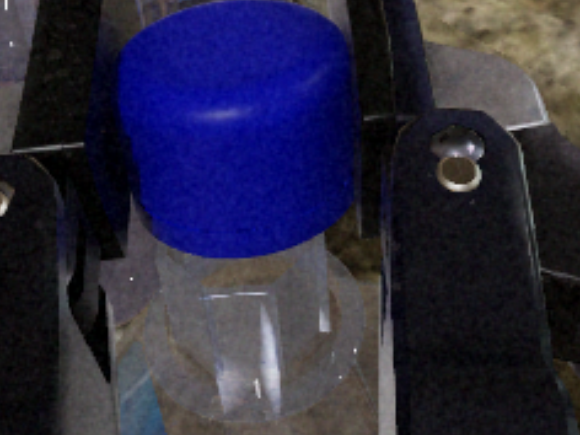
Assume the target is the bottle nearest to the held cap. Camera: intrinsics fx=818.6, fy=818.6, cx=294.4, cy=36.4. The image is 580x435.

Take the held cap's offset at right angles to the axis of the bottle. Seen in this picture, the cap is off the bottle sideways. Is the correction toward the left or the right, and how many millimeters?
Toward the left, 1.7 mm
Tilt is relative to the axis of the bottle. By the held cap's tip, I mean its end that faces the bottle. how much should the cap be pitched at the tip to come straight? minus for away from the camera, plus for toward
-7.1°
